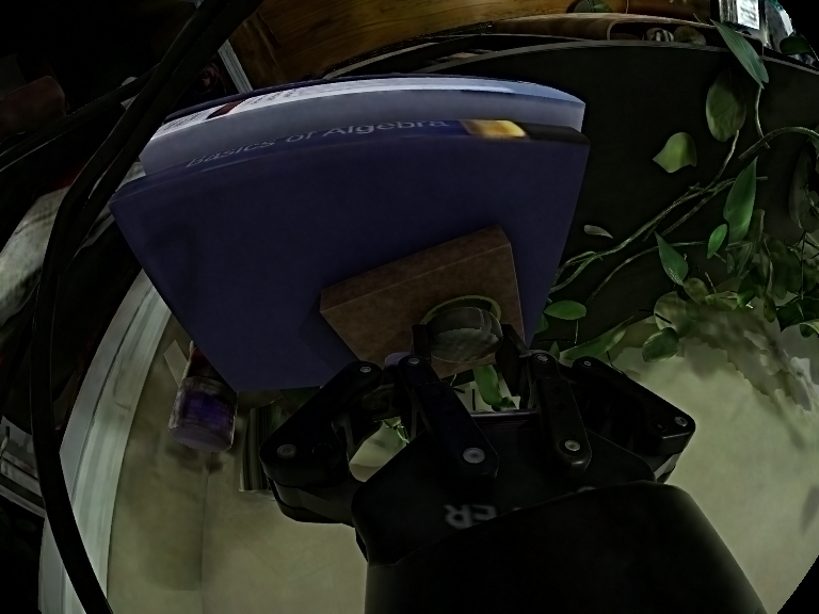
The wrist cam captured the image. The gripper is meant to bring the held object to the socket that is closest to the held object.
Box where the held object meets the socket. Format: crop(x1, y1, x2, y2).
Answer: crop(390, 260, 530, 400)
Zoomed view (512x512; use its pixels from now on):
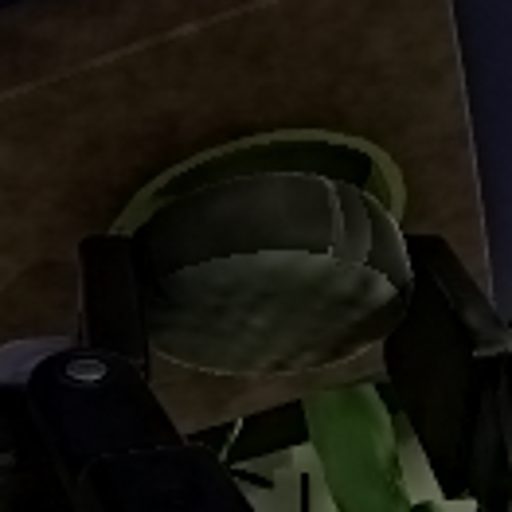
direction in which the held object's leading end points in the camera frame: [0.00, -0.79, 0.62]
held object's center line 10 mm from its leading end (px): (265, 294)

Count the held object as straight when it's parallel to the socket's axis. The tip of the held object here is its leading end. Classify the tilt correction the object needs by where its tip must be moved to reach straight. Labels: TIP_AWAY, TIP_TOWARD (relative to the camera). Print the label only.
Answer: TIP_AWAY

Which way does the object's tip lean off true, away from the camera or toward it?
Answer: Toward
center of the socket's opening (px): (258, 233)
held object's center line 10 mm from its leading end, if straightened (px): (275, 288)

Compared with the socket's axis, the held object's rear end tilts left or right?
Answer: left

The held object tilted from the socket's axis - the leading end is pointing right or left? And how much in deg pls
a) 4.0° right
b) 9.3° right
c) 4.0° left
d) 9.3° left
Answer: b

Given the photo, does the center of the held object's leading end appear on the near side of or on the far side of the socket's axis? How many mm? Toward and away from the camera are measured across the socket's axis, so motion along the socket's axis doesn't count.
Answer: 4 mm to the near side

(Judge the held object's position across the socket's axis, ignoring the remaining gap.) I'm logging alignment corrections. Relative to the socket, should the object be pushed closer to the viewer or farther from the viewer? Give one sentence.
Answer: It should be pushed farther from the viewer.
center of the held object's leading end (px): (259, 235)
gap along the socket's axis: 4 mm
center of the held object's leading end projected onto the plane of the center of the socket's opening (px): (252, 215)
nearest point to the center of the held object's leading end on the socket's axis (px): (264, 253)
